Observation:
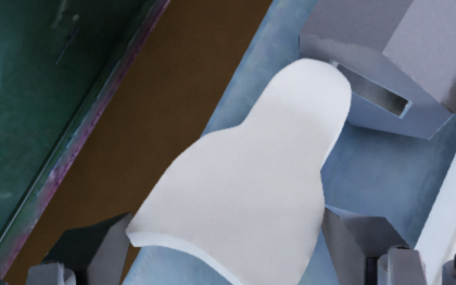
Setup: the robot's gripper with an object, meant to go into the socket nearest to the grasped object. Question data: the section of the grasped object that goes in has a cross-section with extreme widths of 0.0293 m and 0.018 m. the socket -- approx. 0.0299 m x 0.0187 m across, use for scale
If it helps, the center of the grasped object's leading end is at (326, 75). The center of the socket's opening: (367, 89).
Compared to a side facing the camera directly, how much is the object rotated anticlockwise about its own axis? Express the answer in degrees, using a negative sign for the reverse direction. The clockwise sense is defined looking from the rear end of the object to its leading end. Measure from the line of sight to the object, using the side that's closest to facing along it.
9

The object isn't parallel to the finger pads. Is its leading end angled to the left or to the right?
right

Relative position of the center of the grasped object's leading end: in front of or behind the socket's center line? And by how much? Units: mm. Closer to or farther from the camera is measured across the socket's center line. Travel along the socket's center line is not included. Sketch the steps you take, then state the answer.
Leading end at (326, 75), socket at (367, 89)
Gap along the axis ≈ 2.8 mm
Pushed straight in, it lands at (330, 69)
Its miss has a component of 0.8 px away from the viewer
Scale that way ≈ 0.99 px/mm
Offset = 0.8 / 0.99 = 0.8 mm
Answer: 0.8 mm behind

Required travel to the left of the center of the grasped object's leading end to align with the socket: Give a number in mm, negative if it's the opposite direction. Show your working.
Leading end at (326, 75), socket at (367, 89)
Gap along the axis ≈ 2.8 mm
Pushed straight in, it lands at (330, 69)
Its miss has a component of 41.5 px to the left
Scale that way ≈ 2.75 px/mm
Offset = 41.5 / 2.75 = 15.1 mm
Answer: -15.1

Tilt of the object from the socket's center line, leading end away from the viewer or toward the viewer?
away

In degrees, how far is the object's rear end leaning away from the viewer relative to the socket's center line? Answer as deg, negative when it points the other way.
-11

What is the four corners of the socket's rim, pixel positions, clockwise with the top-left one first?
(332, 60), (409, 101), (399, 117), (329, 79)

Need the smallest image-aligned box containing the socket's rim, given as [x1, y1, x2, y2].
[329, 60, 409, 117]

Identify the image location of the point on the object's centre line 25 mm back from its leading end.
(293, 127)

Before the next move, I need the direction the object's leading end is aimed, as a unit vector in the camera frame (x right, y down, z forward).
[0.53, -0.77, 0.35]

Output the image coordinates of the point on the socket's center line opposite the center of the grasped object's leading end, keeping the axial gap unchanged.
(363, 96)
